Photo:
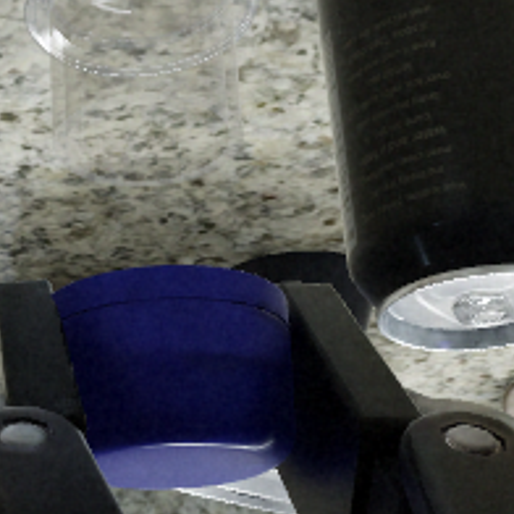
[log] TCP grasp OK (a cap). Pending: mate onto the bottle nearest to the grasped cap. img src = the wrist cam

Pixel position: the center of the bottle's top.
(147,142)

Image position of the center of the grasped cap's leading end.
(160,308)

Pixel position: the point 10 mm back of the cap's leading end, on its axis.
(165,387)

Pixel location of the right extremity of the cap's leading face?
(286,301)

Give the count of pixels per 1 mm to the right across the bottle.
7.6

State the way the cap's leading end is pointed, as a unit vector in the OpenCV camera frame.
[0.01, -0.92, 0.38]

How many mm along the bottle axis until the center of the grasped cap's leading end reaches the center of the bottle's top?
25.7 mm

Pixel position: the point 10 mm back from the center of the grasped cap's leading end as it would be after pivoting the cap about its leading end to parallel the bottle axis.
(165,385)

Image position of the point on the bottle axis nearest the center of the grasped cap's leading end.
(156,320)

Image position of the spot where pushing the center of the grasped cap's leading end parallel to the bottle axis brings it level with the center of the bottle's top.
(150,127)

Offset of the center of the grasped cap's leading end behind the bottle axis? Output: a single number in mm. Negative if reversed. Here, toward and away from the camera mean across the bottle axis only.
-3.9

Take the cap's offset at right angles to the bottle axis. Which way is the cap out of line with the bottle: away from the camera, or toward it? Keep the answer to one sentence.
It is out of line toward the camera.

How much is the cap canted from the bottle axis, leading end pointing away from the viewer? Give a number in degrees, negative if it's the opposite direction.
-3

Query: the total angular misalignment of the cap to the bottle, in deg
3
